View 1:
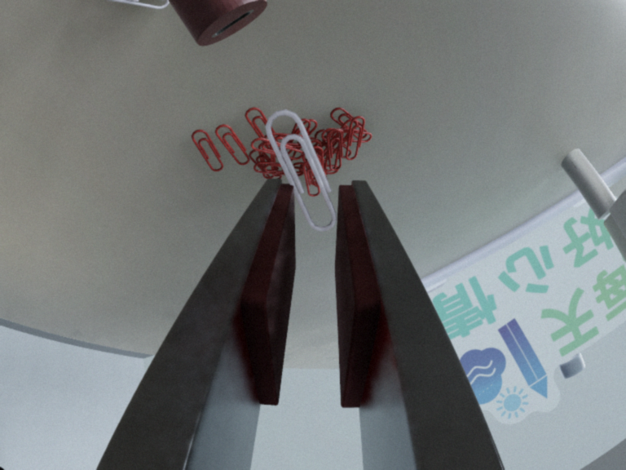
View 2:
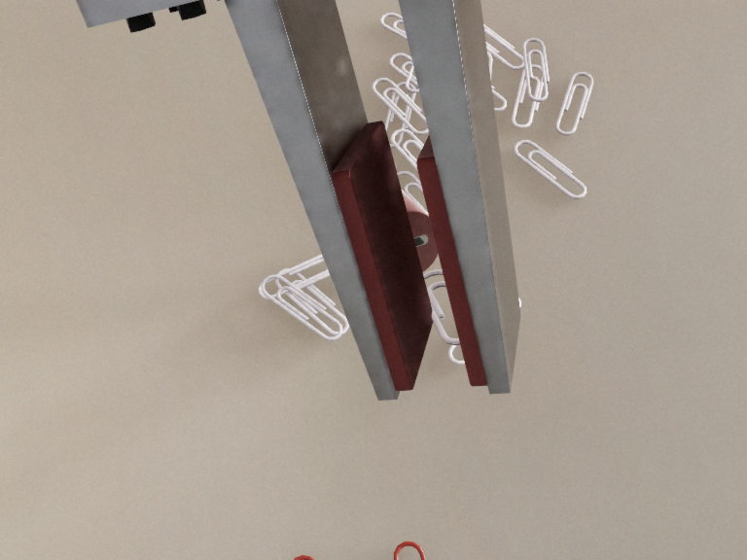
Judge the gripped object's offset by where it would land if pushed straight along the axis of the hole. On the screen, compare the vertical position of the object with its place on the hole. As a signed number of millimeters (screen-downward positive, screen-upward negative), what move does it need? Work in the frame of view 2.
+2.8 mm

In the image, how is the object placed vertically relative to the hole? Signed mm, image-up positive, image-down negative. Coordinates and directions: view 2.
+2.8 mm

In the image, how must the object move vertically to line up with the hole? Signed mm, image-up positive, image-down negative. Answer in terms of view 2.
-2.8 mm

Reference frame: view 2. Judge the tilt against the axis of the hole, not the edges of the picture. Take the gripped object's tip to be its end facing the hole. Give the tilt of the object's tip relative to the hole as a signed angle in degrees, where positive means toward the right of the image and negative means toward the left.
+7°

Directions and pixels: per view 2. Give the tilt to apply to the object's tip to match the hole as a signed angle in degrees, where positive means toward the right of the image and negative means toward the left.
-7°

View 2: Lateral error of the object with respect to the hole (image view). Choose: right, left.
Left

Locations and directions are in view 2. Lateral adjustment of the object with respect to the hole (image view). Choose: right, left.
Right
